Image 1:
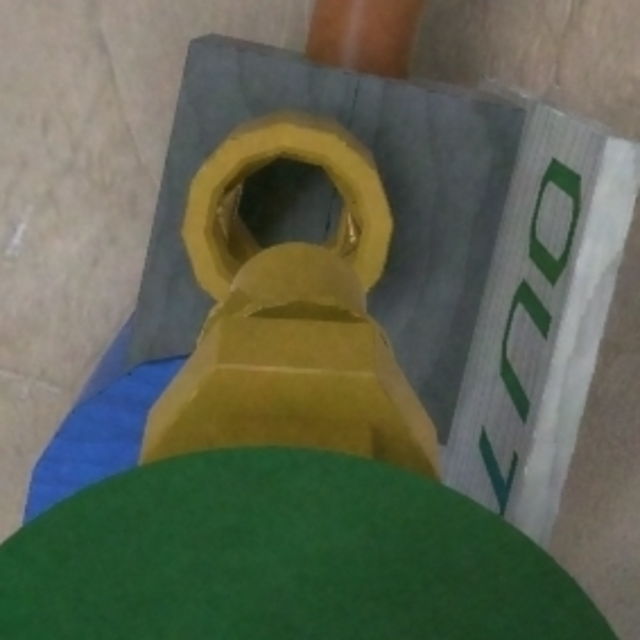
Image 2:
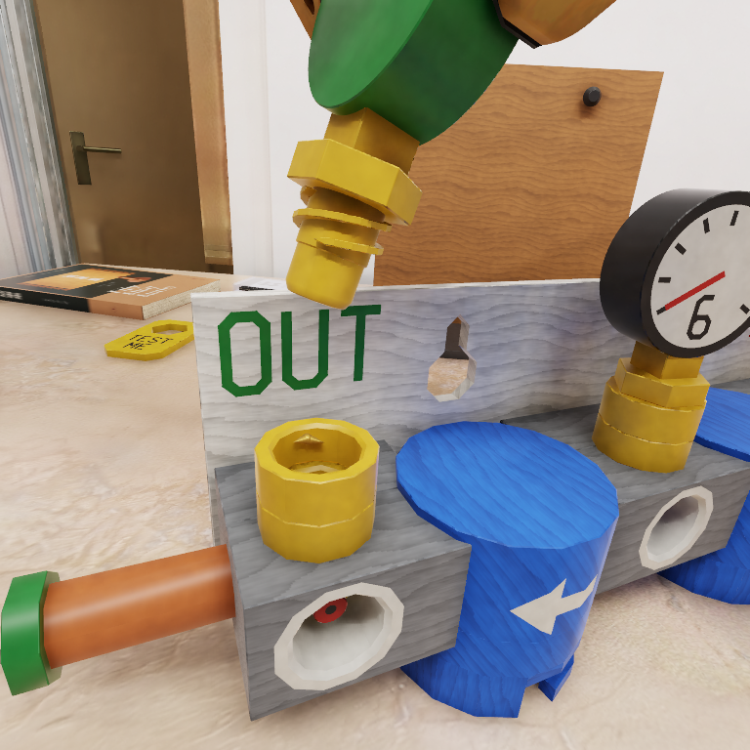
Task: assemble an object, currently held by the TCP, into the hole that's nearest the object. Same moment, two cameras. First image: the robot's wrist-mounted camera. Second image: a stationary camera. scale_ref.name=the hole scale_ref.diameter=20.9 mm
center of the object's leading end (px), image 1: (297, 291)
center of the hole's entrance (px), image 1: (286, 228)
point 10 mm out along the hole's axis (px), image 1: (284, 243)
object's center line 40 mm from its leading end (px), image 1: (284, 570)
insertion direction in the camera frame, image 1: [0.05, -0.12, 0.99]
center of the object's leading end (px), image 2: (315, 299)
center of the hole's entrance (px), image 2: (318, 446)
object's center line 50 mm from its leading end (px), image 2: (397, 61)
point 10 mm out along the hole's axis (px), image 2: (318, 409)
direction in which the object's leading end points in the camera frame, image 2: [-0.35, 0.92, 0.17]
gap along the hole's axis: 35 mm
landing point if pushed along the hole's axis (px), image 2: (314, 441)
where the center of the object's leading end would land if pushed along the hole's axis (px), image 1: (303, 230)
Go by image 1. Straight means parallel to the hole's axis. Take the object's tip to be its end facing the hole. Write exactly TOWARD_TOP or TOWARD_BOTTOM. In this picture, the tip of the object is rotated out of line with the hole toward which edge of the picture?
TOWARD_TOP
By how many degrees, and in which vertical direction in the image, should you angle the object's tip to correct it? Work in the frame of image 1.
21° down
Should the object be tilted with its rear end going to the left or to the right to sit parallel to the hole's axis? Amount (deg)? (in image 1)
0°
